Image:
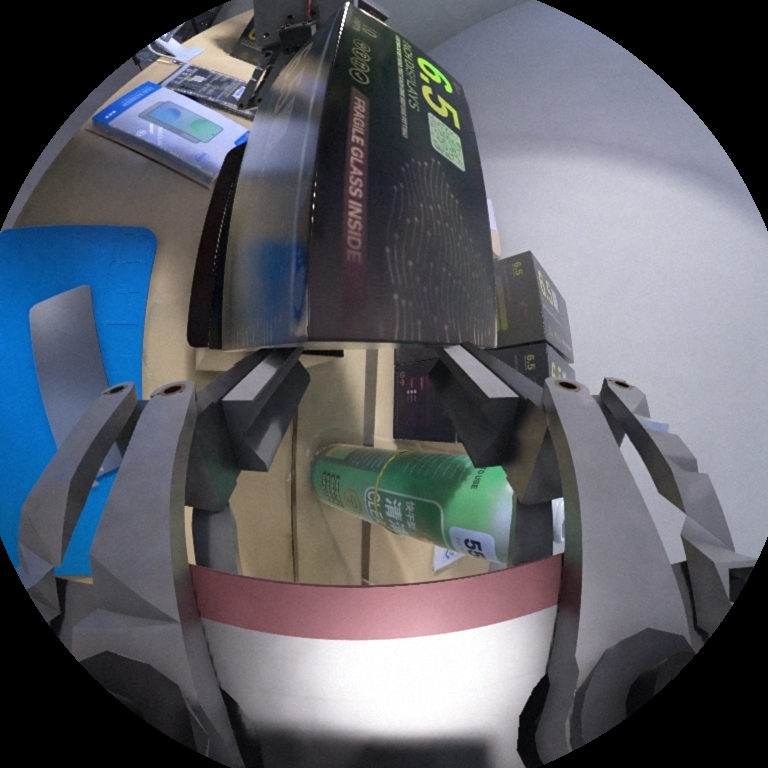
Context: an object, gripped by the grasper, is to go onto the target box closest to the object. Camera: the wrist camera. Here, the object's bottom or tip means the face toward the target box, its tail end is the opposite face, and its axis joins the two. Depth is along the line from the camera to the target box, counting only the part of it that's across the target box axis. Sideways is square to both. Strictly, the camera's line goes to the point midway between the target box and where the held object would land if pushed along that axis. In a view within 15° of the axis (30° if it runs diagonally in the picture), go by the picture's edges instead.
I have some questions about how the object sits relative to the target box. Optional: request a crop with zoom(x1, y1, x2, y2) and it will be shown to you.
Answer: zoom(70, 0, 450, 380)
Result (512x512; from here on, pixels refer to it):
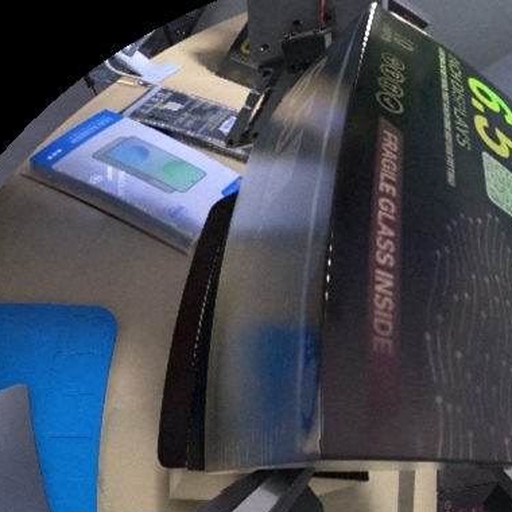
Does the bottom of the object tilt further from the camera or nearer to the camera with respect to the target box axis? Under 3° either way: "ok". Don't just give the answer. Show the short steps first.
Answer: Bottom at (316, 289)
50 mm back along its center line: (380, 241)
If it were straight, that would be at (381, 227)
The difference has a component of 9.2 px nearer to the camera
At about 1.42 px/mm, that's 9.2 / 1.42 = 6.5 mm
Its tail end leans asin(6.5 / 50) = 7° that way, so its bottom points further from the camera
Final answer: further
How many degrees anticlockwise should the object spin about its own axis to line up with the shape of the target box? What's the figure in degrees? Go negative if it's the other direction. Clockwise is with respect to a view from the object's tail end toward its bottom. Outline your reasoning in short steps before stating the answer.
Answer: Across its bottom, its midline runs from (220, 270) to (393, 311)
Matched to the target box, that would run from (222, 263) to (393, 317)
So it's rolled about 5° anticlockwise
Final answer: -5
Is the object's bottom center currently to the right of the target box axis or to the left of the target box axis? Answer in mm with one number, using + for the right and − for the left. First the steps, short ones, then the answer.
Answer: Bottom at (316, 289), target box at (293, 315)
Gap along the axis ≈ 25.3 mm
Pushed straight on, it lands at (292, 315)
Its miss has a component of 0.7 px to the left
Scale that way ≈ 1.82 px/mm
Offset = 0.7 / 1.82 = 0.4 mm
Final answer: -0.4
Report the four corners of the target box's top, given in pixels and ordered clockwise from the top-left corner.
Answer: (238, 187), (368, 236), (369, 481), (183, 470)
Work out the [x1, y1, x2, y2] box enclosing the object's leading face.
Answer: [204, 140, 396, 474]
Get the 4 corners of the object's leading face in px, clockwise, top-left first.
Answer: (254, 140), (396, 195), (393, 471), (204, 474)
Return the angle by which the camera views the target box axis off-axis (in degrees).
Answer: 40
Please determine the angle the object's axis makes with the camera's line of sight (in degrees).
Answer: 37
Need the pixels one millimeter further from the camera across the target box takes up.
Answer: 1.5
